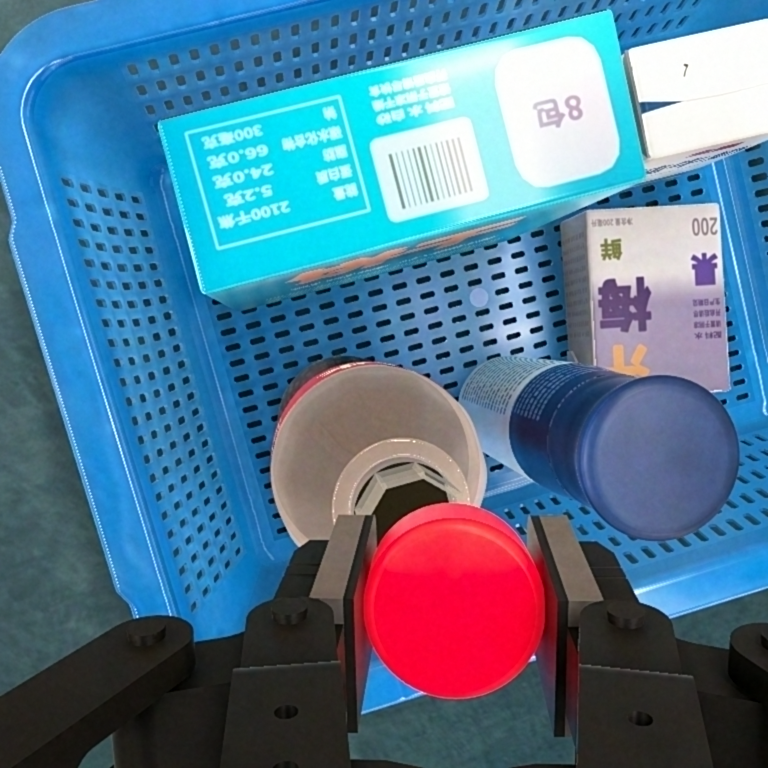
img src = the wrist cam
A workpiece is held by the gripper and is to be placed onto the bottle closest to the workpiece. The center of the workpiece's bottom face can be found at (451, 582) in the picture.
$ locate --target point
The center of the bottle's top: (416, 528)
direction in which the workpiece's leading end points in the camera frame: [0.04, -0.04, 1.00]
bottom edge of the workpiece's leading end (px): (450, 663)
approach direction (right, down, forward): [-0.12, -0.06, 0.99]
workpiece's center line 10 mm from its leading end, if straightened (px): (462, 600)

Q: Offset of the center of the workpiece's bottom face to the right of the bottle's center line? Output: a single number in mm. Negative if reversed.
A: 2.0

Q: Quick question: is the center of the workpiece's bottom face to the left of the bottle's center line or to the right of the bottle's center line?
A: right

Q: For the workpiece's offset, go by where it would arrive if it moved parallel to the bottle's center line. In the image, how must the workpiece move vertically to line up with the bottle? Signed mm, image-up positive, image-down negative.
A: +3.6 mm

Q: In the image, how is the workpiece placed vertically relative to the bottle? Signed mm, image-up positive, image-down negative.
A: -3.6 mm
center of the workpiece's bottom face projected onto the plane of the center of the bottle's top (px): (425, 544)

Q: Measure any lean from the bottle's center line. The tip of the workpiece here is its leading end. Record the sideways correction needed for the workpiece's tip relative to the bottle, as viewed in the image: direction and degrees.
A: Left, 9.3°

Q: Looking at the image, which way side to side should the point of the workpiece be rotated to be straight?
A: Left
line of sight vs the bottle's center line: 15.9°
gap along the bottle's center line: 27.2 mm
